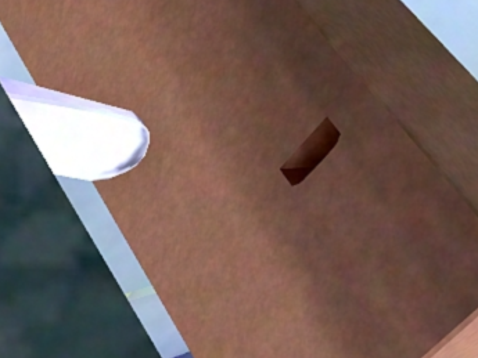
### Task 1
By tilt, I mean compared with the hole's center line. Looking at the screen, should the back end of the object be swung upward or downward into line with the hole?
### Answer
downward
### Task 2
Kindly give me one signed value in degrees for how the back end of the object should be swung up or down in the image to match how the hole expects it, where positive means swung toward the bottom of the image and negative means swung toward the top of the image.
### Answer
+8.2°
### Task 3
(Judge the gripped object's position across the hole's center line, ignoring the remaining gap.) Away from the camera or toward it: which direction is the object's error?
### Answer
Away from the camera.
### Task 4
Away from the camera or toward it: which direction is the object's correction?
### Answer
Toward the camera.
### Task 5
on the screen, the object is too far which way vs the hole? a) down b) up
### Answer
b
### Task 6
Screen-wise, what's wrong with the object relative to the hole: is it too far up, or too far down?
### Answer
It's too far up on the screen.
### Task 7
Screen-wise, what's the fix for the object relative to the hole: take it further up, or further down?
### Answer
Take it further down on the screen.
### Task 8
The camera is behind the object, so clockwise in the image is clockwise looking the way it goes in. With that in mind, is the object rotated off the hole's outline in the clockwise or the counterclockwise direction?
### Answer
It's rotated off in the counterclockwise direction.
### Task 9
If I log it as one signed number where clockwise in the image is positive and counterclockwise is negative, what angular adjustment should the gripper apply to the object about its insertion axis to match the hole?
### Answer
2.1°
